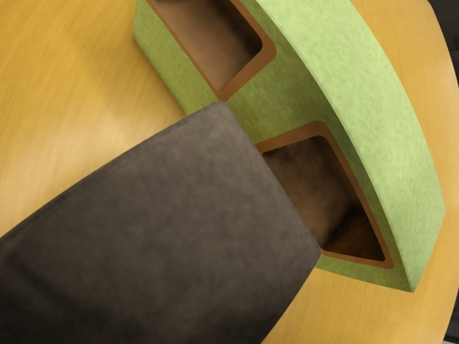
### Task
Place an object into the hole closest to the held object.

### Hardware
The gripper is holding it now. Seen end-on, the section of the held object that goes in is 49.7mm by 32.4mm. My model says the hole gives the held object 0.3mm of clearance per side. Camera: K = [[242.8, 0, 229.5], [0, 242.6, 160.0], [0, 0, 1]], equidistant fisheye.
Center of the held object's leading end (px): [244, 191]
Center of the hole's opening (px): [324, 207]
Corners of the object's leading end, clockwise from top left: [176, 139], [226, 94], [326, 251], [255, 250]
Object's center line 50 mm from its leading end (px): [106, 317]
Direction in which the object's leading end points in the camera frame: [0.63, -0.51, 0.59]
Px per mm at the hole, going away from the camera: 1.6
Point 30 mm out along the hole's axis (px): [264, 274]

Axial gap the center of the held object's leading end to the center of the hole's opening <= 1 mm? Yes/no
No
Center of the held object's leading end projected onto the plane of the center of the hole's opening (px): [284, 156]
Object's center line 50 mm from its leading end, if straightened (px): [107, 303]

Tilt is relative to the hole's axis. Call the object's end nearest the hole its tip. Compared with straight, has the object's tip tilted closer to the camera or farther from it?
Farther from the camera.

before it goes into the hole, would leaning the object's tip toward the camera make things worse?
no

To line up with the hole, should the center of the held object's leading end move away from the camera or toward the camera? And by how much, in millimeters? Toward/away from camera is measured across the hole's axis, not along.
Away, 6 mm

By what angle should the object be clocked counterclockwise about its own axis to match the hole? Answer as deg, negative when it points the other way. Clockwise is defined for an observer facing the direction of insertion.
0

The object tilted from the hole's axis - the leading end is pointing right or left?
Left

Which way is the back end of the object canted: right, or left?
It's canted right.

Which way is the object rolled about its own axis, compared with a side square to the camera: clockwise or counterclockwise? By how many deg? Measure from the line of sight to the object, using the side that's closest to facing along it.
Clockwise, 17°
